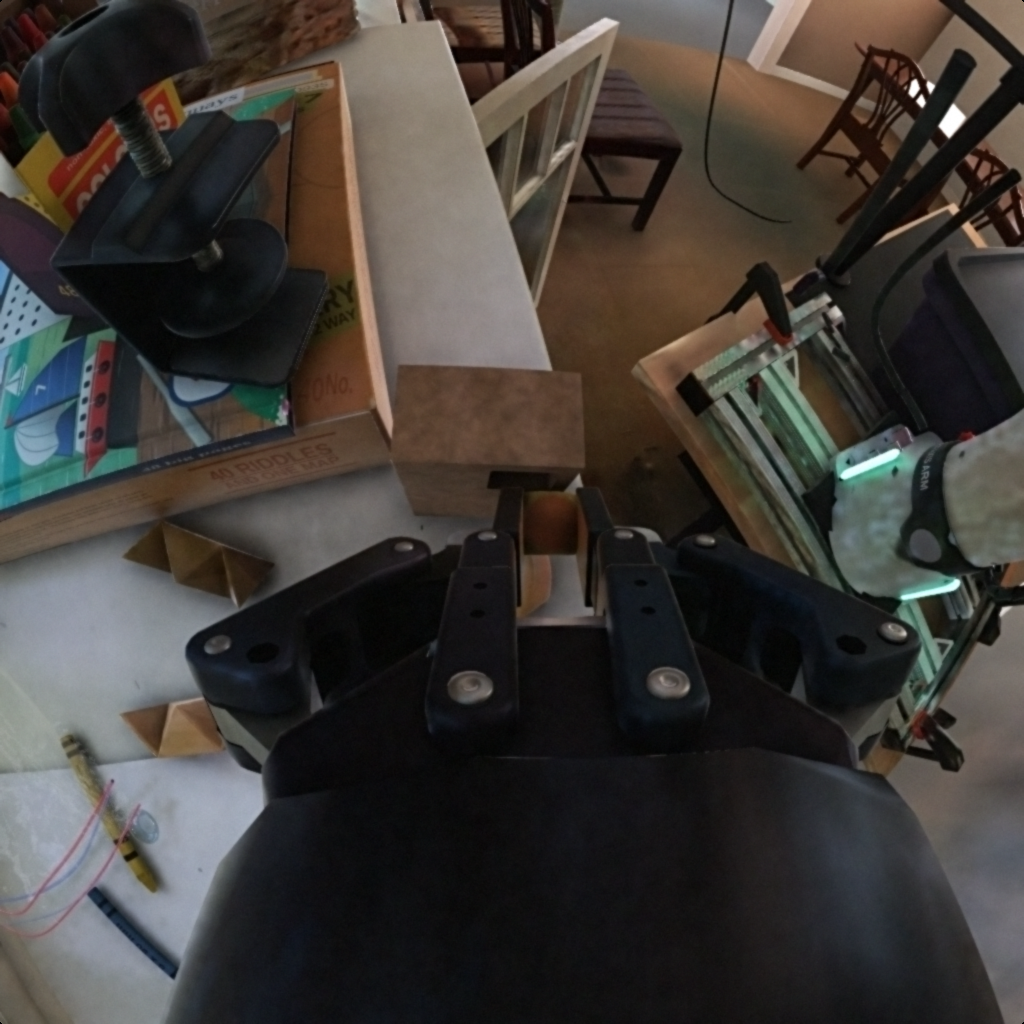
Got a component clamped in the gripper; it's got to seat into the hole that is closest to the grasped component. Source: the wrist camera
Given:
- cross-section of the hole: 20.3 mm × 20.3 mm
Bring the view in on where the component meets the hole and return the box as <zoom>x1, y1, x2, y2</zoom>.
<zoom>440, 400, 630, 590</zoom>
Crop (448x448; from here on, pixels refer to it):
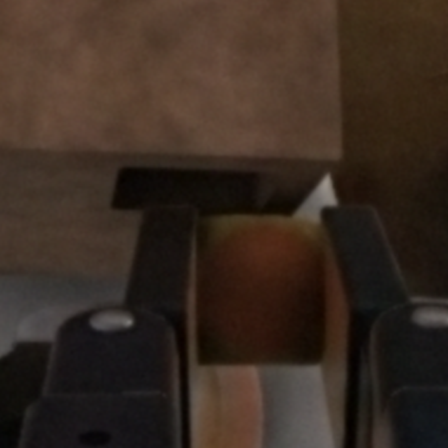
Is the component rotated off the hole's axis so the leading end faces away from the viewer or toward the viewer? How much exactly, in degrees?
7.0° toward
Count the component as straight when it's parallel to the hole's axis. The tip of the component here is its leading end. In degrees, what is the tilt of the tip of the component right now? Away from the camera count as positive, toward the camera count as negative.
-7.0°
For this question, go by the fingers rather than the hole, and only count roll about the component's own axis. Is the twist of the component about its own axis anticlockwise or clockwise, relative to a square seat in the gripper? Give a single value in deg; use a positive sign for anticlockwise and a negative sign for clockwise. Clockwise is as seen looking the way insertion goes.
-9.6
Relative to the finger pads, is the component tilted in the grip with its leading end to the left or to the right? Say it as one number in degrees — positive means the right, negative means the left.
0.9
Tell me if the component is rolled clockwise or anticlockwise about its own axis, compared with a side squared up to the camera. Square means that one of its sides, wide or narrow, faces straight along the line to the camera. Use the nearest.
Clockwise
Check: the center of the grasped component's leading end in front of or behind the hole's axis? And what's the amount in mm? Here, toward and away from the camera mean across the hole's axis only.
10 mm behind
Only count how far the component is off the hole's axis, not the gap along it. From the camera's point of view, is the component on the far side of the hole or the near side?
The far side
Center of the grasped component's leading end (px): (250, 222)
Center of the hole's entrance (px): (194, 191)
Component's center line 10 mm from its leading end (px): (250, 296)
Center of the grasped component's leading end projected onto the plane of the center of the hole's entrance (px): (250, 210)
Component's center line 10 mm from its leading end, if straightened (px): (251, 295)
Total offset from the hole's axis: 12 mm
